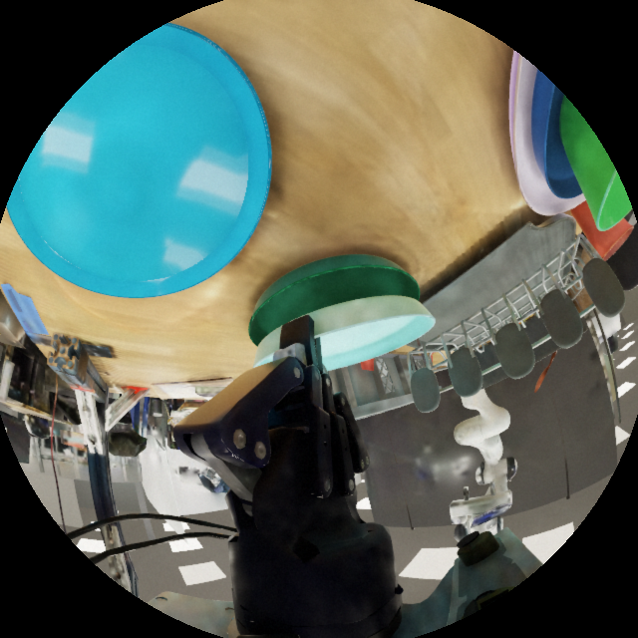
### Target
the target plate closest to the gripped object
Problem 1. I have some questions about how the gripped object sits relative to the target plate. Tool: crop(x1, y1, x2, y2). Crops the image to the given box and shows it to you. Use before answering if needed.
crop(210, 150, 480, 420)
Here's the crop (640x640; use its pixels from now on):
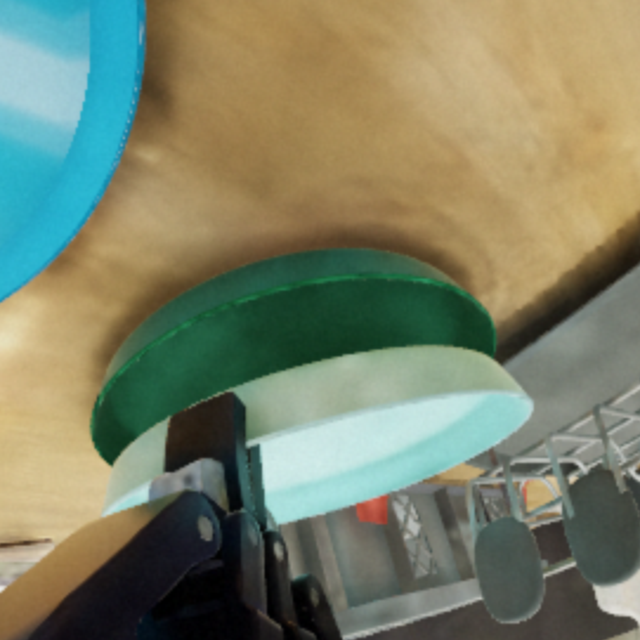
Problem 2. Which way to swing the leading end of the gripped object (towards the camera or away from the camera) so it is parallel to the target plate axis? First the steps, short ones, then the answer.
If it were straight, the gripped object would be seen about 68° from end-on
It's seen about 75° from end-on
Its rear end leans 75 - 68 = 7° away from the camera, so its leading end points towards the camera
So: away
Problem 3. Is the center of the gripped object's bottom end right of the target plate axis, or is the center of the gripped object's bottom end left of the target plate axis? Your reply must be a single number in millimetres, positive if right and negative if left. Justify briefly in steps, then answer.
Leading end at (309, 437), target plate at (301, 414)
Gap along the axis ≈ 12.3 mm
Pushed straight in, it lands at (302, 412)
Its miss has a component of 0.9 px right
Scale that way ≈ 2.25 px/mm
Offset = 0.9 / 2.25 = 0.4 mm
So: 0.4
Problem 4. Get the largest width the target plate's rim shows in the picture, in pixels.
409
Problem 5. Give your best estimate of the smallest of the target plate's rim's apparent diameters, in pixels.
185
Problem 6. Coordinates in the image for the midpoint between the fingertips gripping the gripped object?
(216, 414)
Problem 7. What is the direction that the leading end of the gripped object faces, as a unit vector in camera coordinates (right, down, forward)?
[-0.23, -0.91, 0.35]
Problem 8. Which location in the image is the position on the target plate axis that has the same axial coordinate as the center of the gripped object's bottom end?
(309, 439)
